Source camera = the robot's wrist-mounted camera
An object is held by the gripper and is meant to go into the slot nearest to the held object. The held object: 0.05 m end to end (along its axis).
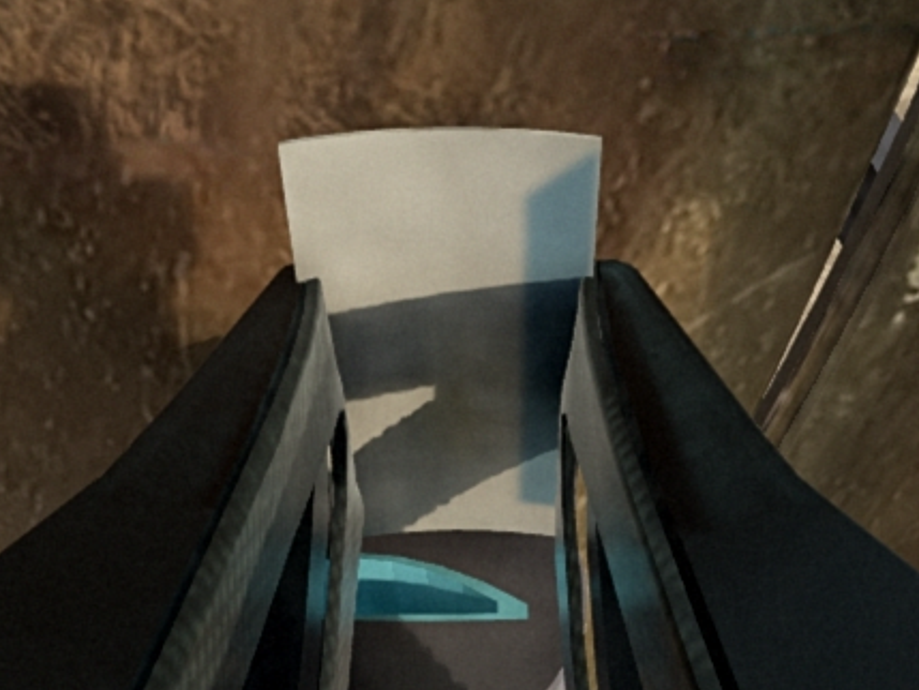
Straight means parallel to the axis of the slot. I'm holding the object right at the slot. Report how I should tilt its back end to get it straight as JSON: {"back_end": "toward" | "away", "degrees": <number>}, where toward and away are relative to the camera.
{"back_end": "away", "degrees": 6.3}
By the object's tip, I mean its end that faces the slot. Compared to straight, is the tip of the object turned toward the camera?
No
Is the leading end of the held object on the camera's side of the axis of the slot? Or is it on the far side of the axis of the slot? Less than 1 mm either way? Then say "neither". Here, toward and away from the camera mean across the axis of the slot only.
far side
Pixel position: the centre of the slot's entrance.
[355, 585]
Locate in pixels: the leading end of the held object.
[455, 533]
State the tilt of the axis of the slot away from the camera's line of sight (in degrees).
37.5°
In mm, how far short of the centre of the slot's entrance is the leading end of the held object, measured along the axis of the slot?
4.6 mm
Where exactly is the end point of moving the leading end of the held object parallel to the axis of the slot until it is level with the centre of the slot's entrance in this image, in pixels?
[456, 562]
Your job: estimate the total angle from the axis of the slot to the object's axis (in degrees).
6.3°
